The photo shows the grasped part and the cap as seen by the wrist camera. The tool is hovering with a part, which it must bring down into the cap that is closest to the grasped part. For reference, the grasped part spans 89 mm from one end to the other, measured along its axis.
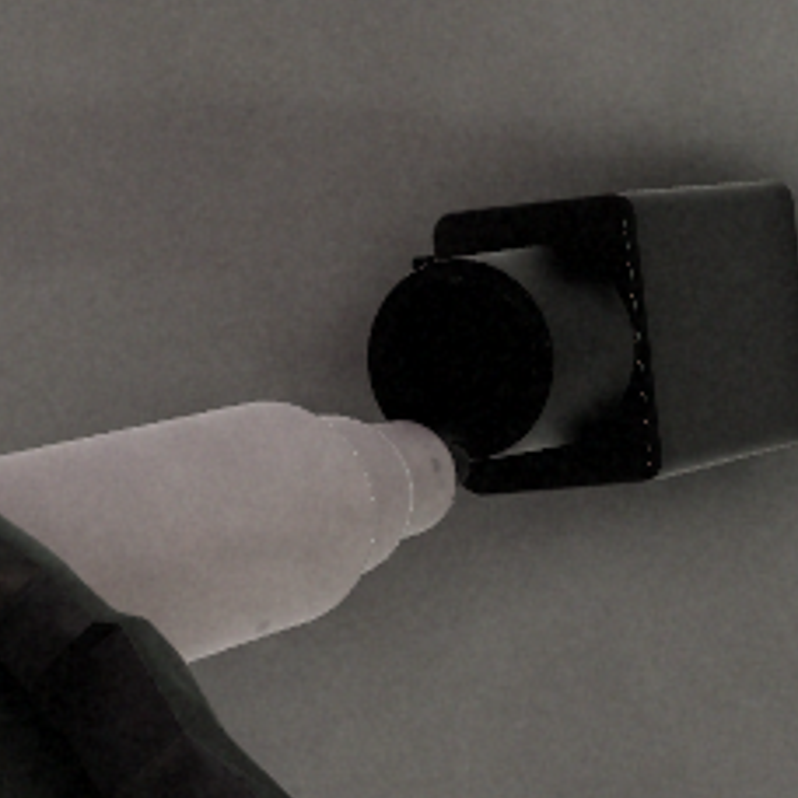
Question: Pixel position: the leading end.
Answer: x=453, y=463
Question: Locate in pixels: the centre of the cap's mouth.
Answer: x=457, y=360
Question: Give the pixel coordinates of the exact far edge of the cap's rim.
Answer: x=384, y=375
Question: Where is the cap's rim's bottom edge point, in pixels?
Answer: x=473, y=442
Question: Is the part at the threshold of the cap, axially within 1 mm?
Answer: No
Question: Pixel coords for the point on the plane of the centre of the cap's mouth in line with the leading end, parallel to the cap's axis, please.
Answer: x=480, y=457
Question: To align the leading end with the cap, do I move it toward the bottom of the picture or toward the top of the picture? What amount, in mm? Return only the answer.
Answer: 4 mm up
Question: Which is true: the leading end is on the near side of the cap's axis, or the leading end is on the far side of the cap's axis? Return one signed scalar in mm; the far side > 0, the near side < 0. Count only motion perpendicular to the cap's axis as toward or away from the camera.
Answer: 0
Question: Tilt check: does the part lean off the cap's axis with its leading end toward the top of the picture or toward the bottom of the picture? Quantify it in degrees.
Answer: 1.2° up
